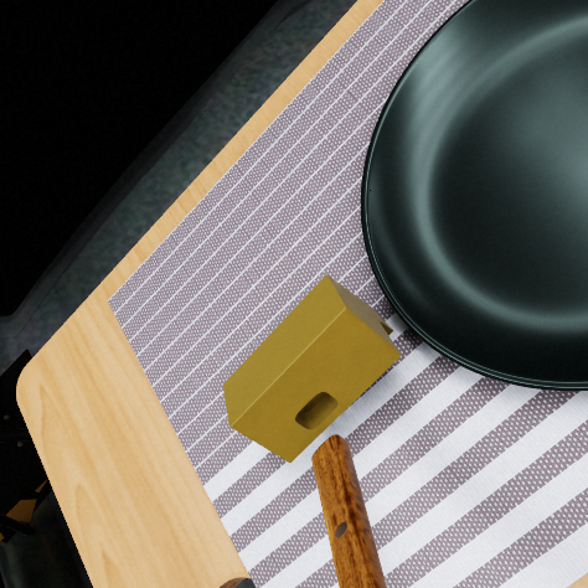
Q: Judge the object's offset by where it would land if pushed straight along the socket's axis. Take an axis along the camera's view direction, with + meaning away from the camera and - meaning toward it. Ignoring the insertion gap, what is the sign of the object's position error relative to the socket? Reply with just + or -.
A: +
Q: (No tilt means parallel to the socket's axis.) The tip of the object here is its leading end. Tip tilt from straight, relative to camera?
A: 6° away from the camera.
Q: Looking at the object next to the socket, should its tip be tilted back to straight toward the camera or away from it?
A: Its tip should be tilted back toward the camera.
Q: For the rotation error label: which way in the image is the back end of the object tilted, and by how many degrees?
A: Left, 3°
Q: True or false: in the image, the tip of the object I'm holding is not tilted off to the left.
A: True
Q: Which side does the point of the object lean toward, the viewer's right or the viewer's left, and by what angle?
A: The viewer's right, 3°
